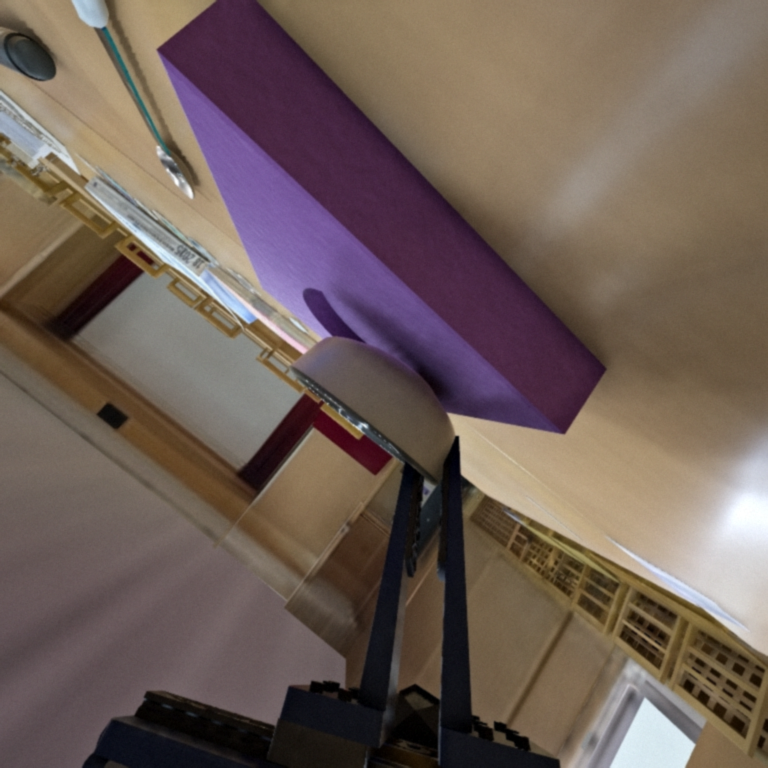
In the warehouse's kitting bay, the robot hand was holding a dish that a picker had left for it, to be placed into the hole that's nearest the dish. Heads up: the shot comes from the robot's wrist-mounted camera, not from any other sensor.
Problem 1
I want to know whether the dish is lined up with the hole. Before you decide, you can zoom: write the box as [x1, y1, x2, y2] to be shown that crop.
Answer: [220, 200, 590, 570]
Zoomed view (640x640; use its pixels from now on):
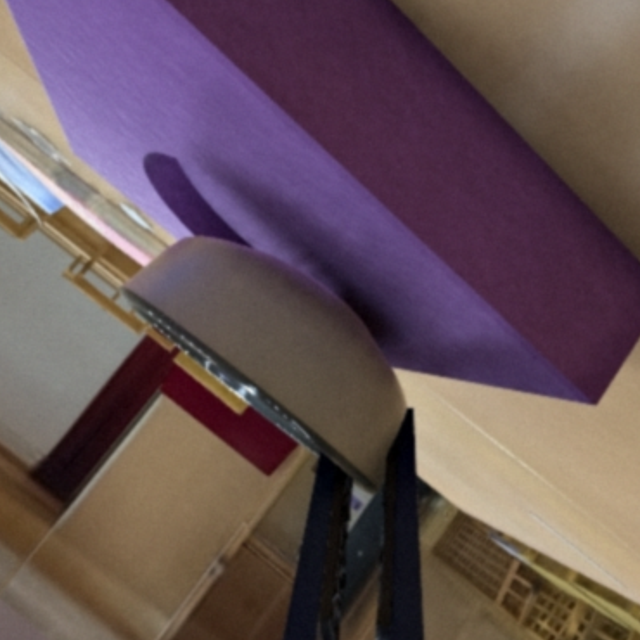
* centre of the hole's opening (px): [248, 253]
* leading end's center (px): [311, 302]
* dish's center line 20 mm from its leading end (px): [270, 354]
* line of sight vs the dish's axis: 75.9°
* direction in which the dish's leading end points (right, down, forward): [0.61, -0.77, 0.19]
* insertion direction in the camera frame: [0.61, -0.77, 0.16]
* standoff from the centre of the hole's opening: 2 mm
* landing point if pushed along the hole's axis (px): [314, 297]
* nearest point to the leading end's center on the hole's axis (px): [245, 257]

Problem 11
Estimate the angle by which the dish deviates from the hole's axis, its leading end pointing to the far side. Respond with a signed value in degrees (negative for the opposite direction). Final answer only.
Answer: 1.4

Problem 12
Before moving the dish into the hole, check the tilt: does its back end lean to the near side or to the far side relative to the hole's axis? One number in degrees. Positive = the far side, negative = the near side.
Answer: -1.4

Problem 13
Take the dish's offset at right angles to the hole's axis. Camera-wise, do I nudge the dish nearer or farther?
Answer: farther

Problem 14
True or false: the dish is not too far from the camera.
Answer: True

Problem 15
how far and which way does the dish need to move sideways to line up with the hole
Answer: 24 mm left
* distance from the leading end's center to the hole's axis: 26 mm
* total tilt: 1.4°
